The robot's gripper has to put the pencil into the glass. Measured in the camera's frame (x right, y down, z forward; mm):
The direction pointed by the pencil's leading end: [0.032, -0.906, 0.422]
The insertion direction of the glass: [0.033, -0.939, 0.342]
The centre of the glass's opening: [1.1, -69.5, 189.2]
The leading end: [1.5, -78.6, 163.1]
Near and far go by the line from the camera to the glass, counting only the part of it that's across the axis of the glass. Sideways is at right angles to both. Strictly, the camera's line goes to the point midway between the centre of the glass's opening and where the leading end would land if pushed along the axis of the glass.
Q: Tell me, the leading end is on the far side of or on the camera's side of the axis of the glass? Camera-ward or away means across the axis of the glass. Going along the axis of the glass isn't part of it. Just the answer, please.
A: Camera's side
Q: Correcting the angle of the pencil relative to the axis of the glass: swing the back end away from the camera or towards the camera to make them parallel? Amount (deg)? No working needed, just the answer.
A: 5° away
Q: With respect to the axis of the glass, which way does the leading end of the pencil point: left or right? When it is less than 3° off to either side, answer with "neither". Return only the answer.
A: neither
